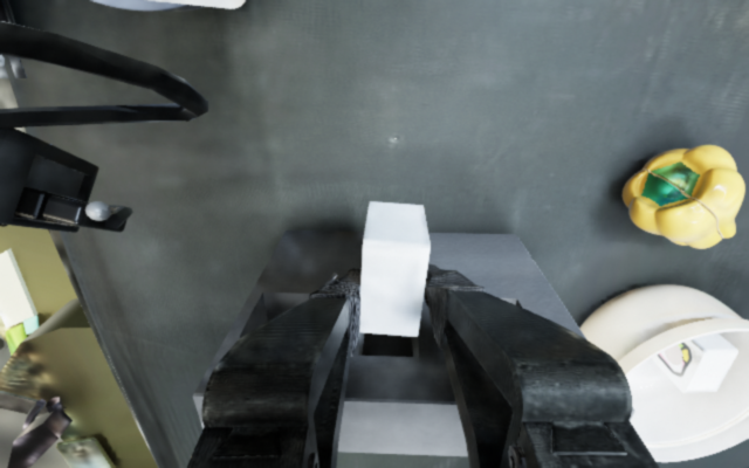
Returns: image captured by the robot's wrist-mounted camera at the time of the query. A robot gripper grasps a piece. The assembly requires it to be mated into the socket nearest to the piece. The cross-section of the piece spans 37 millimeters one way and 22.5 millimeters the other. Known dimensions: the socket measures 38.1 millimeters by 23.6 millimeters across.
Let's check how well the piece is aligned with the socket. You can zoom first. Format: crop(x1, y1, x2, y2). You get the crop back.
crop(300, 170, 500, 370)
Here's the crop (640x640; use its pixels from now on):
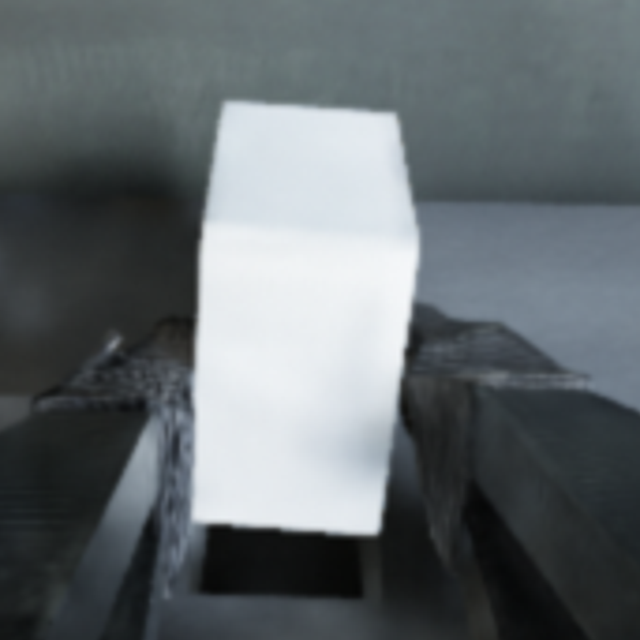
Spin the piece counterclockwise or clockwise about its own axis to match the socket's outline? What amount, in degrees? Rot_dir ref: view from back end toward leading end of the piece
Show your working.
Across its leading end, its midline runs from (200, 430) to (369, 443)
Matched to the socket, that would run from (200, 430) to (369, 442)
So it's rolled about 1° clockwise
=> Counterclockwise, 1 degree
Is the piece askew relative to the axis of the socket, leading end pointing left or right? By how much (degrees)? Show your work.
Leading end at (285, 436)
30 mm back along its center line: (303, 230)
If it were straight, that would be at (290, 230)
The difference has a component of 13.6 px right
At about 8.55 px/mm, that's 13.6 / 8.55 = 1.6 mm
Its back end leans asin(1.6 / 30) = 3° that way, so its leading end points left
=> Left, 3 degrees
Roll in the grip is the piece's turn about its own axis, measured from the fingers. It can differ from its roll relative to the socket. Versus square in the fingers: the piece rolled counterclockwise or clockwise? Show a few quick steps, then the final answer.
Across its leading end, its midline runs from (200, 430) to (369, 443)
Square in the fingers, that would run from (200, 432) to (369, 440)
So it's rolled about 3° clockwise
=> Clockwise
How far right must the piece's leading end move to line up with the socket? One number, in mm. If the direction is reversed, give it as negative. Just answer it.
0.1
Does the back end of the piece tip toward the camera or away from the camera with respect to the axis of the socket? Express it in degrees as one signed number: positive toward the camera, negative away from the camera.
0
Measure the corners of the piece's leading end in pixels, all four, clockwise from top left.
(210, 350), (363, 362), (377, 543), (187, 528)
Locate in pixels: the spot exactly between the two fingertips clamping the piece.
(299, 340)
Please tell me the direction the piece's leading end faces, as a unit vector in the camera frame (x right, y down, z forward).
[-0.06, 0.89, 0.45]
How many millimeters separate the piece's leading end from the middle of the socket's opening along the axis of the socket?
8.6 mm
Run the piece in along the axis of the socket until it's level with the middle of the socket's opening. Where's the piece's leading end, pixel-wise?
(283, 488)
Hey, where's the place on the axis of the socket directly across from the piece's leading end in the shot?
(285, 436)
